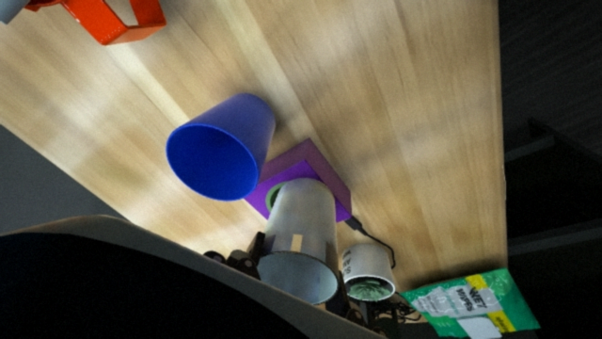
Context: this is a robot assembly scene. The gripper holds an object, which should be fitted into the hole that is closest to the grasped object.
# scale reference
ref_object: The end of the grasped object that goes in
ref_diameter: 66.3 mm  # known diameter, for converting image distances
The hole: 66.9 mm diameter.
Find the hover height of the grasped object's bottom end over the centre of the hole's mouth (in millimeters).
3.3
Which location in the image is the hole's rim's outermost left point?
[270, 201]
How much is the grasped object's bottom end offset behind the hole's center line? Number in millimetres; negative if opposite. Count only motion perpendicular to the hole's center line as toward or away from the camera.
-15.9
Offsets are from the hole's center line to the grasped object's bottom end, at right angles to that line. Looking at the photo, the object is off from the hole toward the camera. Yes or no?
Yes
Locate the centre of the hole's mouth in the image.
[297, 206]
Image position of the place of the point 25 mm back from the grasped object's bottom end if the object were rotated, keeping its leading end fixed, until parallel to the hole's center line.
[303, 216]
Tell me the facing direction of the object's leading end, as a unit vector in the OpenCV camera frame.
[0.12, -0.52, 0.85]
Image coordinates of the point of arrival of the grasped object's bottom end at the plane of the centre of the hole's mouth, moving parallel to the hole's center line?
[306, 198]
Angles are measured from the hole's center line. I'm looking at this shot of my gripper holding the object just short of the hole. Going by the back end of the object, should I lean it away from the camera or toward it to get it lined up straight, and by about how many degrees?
Away from the camera, 5°
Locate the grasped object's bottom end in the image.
[306, 200]
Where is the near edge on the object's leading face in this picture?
[310, 177]
